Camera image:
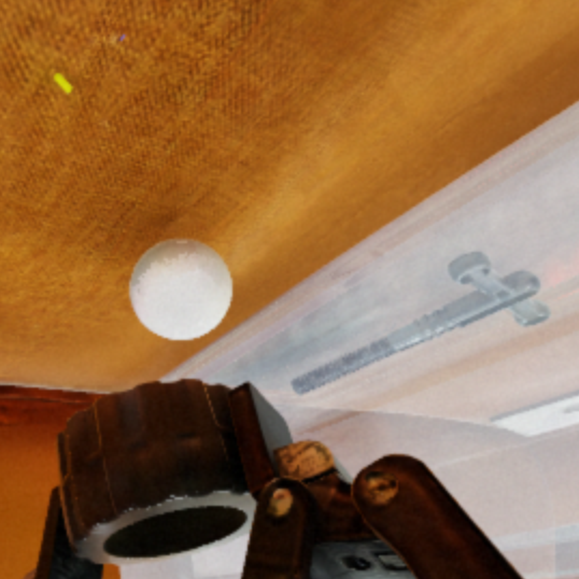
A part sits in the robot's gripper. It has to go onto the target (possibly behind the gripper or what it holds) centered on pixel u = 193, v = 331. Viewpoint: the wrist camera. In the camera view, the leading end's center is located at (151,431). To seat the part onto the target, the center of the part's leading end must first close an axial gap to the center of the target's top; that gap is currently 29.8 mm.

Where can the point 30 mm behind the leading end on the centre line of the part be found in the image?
(174,528)
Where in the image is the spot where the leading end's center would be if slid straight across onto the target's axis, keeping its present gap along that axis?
(219,412)
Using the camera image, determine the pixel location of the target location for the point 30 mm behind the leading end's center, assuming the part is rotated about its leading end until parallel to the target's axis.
(175,531)
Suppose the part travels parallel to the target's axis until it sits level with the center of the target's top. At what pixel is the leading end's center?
(131,349)
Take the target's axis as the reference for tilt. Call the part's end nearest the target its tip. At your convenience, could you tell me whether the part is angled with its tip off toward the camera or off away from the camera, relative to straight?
Away
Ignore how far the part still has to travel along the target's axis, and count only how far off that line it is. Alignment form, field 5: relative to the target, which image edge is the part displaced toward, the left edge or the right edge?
Left edge
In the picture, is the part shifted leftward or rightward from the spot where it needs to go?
It's shifted leftward.
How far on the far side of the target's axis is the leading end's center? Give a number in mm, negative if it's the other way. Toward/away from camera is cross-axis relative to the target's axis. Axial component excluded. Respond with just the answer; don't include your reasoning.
0.5
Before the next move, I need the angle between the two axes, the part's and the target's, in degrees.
8 deg
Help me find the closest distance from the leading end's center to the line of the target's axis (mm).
22.3 mm
